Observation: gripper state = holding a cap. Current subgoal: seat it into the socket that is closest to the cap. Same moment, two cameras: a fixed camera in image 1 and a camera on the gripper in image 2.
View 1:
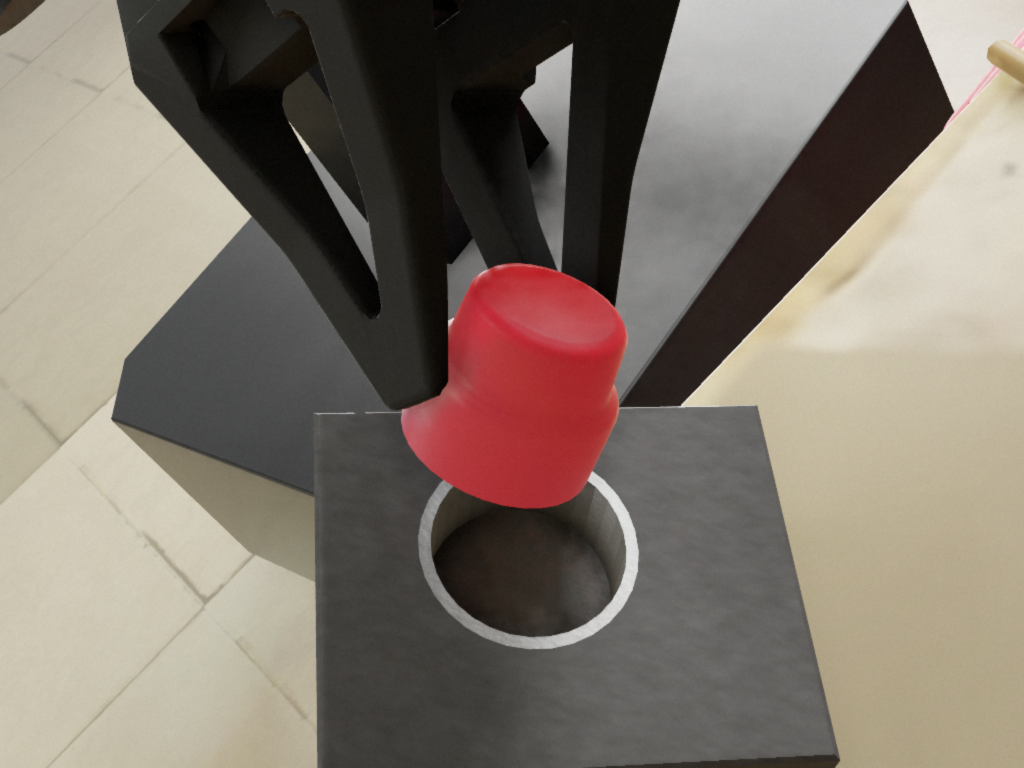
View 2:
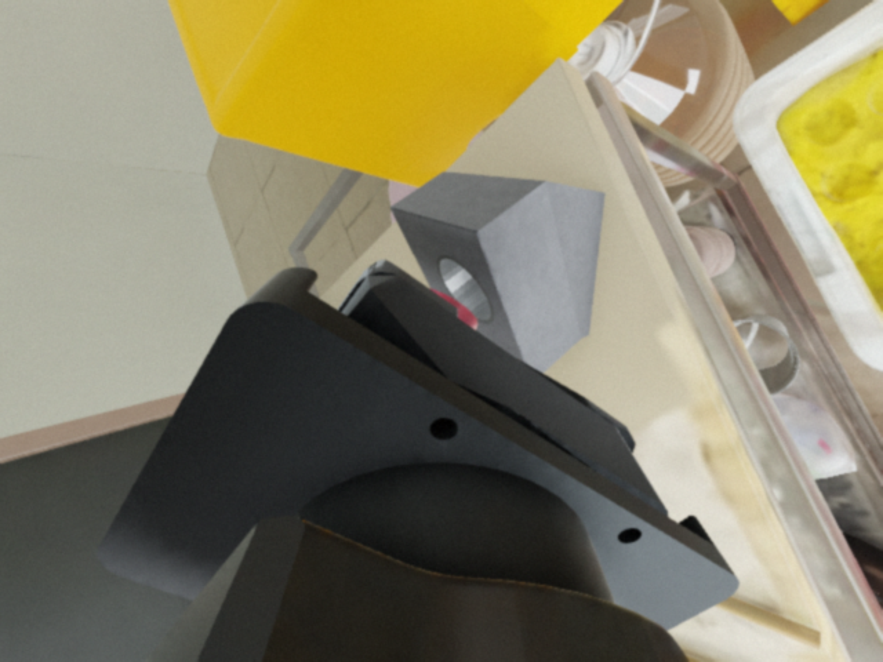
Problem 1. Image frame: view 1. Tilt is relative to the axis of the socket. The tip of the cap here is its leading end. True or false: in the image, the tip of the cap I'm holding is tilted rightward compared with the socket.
False
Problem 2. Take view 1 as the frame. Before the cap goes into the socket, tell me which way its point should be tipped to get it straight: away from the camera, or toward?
Away
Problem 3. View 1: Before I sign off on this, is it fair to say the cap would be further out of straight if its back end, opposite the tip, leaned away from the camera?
Yes
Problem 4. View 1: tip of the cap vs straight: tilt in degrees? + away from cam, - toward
-19°
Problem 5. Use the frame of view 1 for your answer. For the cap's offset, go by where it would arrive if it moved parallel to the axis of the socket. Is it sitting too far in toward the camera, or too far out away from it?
Too far out away from it
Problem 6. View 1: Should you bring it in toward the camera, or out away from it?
In toward the camera
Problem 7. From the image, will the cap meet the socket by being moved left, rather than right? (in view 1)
No
